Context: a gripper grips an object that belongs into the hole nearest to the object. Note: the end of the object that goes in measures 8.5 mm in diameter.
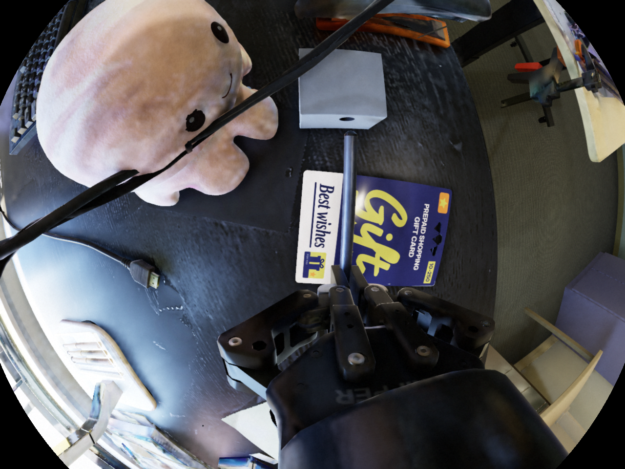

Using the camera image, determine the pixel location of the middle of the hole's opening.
(346, 119)
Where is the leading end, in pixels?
(350, 130)
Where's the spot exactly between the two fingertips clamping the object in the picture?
(343, 277)
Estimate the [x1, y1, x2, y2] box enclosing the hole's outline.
[339, 117, 353, 120]
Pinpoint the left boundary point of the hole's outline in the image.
(339, 119)
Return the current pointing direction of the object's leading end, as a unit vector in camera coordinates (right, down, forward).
[0.00, -0.95, -0.31]
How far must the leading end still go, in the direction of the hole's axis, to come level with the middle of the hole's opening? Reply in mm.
9.6 mm
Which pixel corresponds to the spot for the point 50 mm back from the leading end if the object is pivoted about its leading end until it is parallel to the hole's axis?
(352, 209)
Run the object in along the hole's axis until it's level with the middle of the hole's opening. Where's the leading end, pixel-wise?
(350, 116)
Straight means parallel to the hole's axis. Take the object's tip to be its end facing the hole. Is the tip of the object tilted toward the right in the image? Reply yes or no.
yes
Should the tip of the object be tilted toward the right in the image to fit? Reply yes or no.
no
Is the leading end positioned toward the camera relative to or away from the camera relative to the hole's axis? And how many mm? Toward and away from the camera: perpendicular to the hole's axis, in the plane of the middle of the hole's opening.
Unclear from this view: somewhere between 13.0 mm toward and 1.0 mm toward. I'd look again from closer, or from another side.
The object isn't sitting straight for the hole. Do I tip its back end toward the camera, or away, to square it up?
Toward
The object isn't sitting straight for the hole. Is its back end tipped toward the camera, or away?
Away
